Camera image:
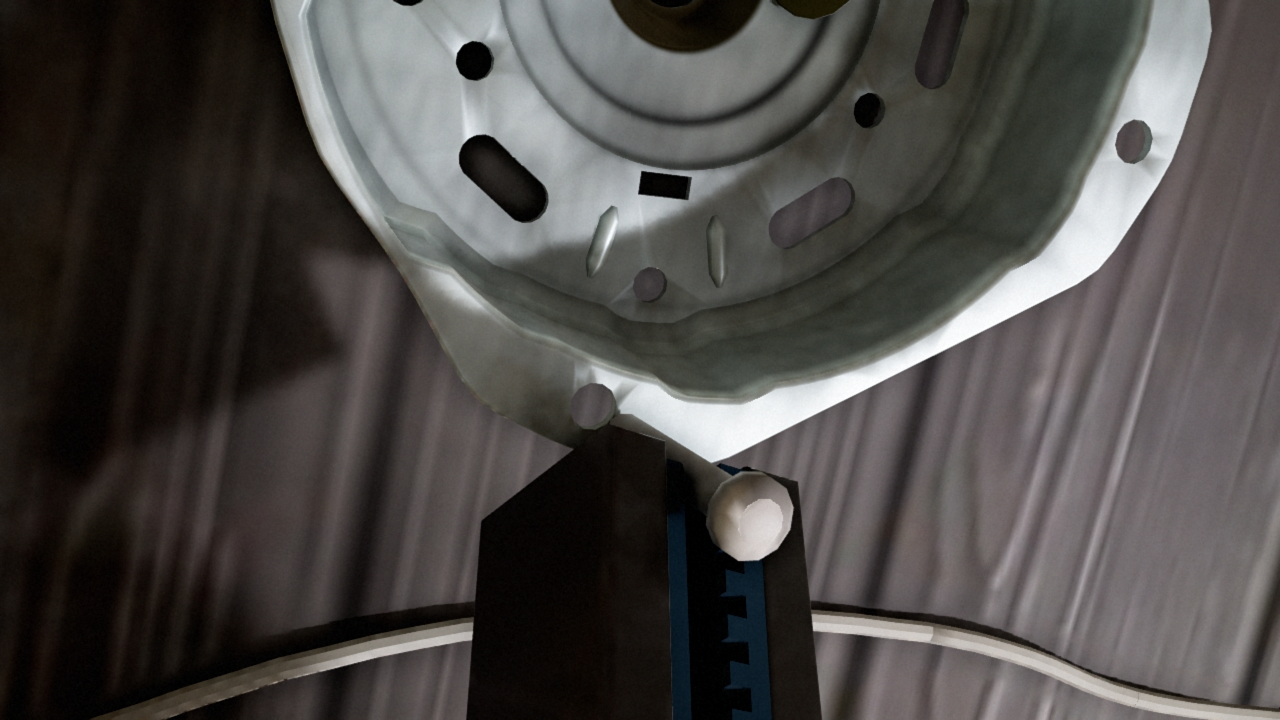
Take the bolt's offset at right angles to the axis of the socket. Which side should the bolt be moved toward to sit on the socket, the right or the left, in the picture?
left
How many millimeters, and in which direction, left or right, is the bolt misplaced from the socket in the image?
2.4 mm, right
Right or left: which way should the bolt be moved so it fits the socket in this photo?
left
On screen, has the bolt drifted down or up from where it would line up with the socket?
Down
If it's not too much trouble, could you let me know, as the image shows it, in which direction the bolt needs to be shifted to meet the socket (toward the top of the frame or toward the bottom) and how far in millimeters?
Toward the top of the frame, 2.4 mm
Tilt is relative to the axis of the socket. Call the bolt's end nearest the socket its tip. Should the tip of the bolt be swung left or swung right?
It should be swung right.
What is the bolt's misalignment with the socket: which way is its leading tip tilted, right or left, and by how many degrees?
Left, 5 degrees
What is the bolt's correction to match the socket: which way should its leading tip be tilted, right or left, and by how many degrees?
Right, 5 degrees
